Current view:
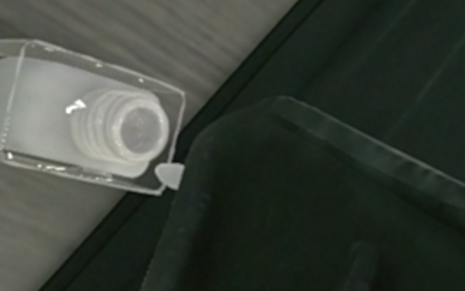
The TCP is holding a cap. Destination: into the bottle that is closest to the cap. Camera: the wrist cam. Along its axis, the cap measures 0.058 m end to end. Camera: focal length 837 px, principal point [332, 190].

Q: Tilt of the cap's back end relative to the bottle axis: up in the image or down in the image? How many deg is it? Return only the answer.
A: 6° down
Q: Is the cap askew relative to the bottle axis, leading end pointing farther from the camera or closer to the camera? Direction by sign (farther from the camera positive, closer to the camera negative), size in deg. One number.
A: 2
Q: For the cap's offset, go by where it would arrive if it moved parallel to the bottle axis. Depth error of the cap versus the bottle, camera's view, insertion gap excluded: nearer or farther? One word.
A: farther
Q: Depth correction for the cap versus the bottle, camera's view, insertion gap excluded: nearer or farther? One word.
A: nearer
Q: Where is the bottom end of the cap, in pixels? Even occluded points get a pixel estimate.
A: [162, 170]
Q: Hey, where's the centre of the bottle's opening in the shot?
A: [142, 130]
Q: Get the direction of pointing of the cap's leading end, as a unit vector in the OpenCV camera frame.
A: [-0.65, -0.23, 0.72]
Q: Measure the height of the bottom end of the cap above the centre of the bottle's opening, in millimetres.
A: 0.6
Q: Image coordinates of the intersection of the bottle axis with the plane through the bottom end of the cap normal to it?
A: [144, 130]
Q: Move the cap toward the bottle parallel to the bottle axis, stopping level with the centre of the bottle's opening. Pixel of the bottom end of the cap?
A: [160, 169]
